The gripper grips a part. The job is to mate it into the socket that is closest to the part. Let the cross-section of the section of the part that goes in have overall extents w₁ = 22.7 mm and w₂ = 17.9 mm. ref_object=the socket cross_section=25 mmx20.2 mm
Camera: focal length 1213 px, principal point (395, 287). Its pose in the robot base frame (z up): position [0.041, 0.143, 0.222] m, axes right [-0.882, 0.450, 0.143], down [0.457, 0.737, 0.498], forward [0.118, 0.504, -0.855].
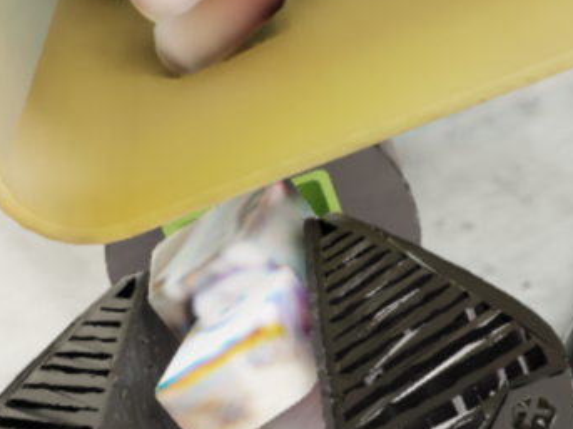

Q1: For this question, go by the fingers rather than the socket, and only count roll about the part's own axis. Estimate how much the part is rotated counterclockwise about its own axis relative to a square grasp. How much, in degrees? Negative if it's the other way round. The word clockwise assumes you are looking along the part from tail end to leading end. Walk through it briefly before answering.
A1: Across its leading end, its midline runs from (187, 292) to (314, 211)
Square in the fingers, that would run from (178, 278) to (321, 226)
So it's rolled about 14° counterclockwise
Final answer: 14
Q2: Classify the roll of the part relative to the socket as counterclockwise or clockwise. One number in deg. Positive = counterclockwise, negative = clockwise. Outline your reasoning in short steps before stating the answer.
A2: Across its leading end, its midline runs from (187, 292) to (314, 211)
Matched to the socket, that would run from (178, 277) to (322, 226)
So it's rolled about 14° counterclockwise
Final answer: 14
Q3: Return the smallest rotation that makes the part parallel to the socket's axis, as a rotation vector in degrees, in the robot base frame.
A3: [-6, 4, 0]
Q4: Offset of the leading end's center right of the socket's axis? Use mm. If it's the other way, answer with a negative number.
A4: -2.4
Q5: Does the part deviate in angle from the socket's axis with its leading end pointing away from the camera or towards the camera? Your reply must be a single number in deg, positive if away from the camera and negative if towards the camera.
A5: 7
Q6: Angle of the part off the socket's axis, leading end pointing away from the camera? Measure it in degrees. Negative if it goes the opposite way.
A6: 7
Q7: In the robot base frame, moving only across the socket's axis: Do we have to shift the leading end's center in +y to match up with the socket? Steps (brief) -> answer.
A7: Move right ≈ 2.4 mm, along [-0.90, 0.43, 0.00]
Move away from the camera ≈ 12.3 mm, along [0.43, 0.90, 0.00]
y: 2.4 × 0.43 + 12.3 × 0.9 = 12.1 mm
Final answer: yes
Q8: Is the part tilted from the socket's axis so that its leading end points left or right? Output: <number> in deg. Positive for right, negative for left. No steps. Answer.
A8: -1
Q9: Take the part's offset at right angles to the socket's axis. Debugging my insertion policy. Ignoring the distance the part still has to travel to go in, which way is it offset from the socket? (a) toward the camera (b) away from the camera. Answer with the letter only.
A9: a
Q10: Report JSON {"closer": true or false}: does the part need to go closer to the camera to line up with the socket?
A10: {"closer": false}
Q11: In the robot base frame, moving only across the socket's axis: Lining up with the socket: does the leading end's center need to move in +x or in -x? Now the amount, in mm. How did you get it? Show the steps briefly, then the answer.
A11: Move right ≈ 2.4 mm, along [-0.90, 0.43, 0.00]
Move away from the camera ≈ 12.3 mm, along [0.43, 0.90, 0.00]
x: 2.4 × -0.9 + 12.3 × 0.43 = 3.1 mm
Final answer: 3.1 mm +x
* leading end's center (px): (250, 252)
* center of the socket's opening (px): (266, 253)
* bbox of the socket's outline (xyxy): [172, 177, 355, 324]
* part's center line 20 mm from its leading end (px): (258, 306)
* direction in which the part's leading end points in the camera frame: [-0.16, -0.38, 0.91]
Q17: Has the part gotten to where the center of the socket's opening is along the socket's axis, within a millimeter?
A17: no
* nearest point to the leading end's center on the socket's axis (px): (273, 322)
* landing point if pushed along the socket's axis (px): (244, 187)
